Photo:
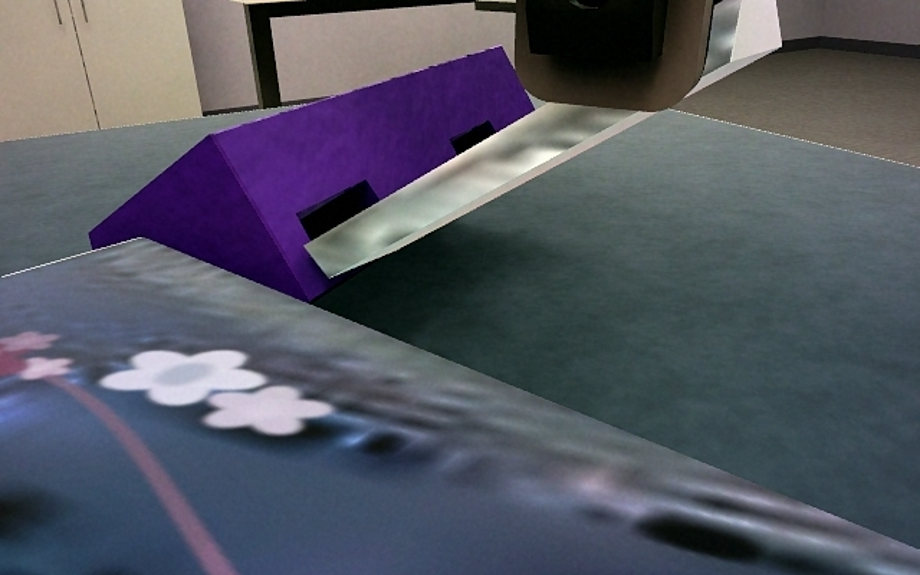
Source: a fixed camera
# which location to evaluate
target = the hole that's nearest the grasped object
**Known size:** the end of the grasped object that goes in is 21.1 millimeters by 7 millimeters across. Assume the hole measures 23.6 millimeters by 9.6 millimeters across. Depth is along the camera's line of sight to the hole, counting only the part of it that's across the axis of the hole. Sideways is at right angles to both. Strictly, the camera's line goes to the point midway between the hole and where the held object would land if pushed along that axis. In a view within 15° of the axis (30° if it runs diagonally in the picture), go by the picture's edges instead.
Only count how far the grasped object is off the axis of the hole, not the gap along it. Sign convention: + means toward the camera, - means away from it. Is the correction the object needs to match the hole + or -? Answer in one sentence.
The correction is -.
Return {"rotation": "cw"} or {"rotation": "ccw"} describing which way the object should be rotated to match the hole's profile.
{"rotation": "ccw"}
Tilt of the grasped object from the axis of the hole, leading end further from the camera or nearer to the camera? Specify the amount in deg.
1° nearer
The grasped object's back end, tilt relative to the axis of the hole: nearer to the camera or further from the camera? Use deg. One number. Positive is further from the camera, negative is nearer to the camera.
1
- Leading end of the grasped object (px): [346, 251]
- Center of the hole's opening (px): [346, 216]
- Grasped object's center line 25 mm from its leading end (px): [444, 196]
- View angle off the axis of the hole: 49°
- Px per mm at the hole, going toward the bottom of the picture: 5.2
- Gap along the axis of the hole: 2 mm
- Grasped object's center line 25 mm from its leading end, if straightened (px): [444, 198]
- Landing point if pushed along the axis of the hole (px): [340, 254]
